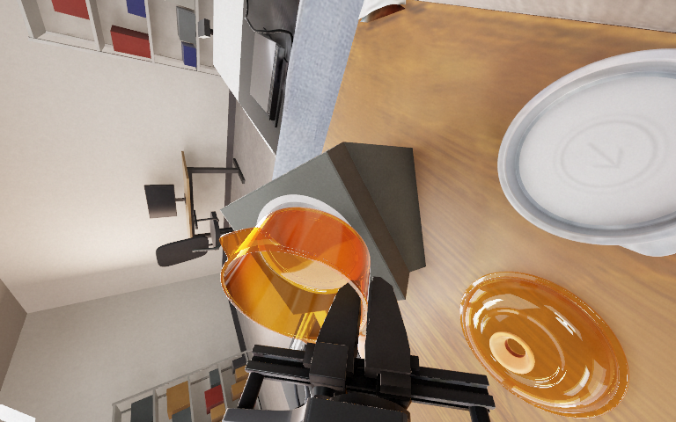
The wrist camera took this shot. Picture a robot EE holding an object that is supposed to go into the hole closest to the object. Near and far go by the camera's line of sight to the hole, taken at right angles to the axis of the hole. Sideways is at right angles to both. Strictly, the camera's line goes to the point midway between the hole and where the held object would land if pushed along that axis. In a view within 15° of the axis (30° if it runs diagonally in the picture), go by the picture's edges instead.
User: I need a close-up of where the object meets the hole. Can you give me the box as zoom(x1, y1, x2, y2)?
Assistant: zoom(220, 120, 440, 340)
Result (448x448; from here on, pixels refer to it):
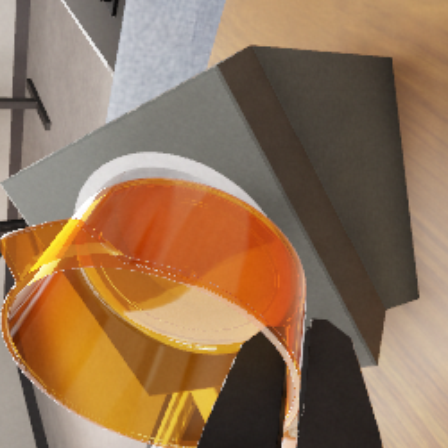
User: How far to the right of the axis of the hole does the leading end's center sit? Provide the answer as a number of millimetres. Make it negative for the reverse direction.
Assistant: 5.0
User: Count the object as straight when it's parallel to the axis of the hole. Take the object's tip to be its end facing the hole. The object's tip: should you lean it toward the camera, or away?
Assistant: away
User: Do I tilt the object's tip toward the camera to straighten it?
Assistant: No.
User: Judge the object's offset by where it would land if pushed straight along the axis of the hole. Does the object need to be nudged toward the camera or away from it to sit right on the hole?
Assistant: Away from it
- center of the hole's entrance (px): [175, 262]
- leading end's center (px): [186, 271]
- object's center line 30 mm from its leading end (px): [157, 346]
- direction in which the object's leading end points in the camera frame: [0.19, -0.58, 0.79]
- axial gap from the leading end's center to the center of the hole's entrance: 21.7 mm
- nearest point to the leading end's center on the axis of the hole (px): [147, 296]
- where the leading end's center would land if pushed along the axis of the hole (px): [211, 237]
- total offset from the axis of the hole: 22.3 mm
